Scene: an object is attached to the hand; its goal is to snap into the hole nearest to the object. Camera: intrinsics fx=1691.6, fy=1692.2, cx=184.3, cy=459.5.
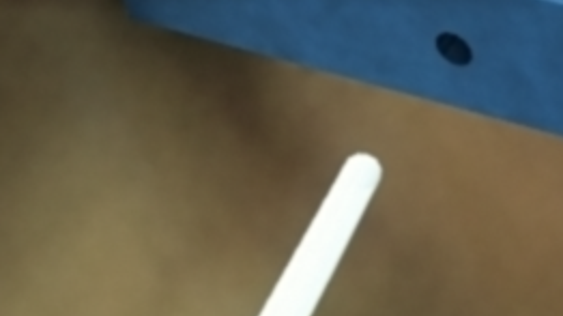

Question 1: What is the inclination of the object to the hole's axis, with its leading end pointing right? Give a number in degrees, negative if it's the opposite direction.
-4
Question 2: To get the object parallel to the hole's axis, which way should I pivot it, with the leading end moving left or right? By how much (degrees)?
right, 4°
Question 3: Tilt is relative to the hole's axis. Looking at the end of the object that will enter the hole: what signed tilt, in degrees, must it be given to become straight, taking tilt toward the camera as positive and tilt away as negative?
33°
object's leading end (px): (362, 171)
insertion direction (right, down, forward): [0.56, -0.74, 0.36]
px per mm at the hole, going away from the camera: 4.0
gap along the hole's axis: 28 mm
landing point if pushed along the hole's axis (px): (454, 51)
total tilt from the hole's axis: 33°
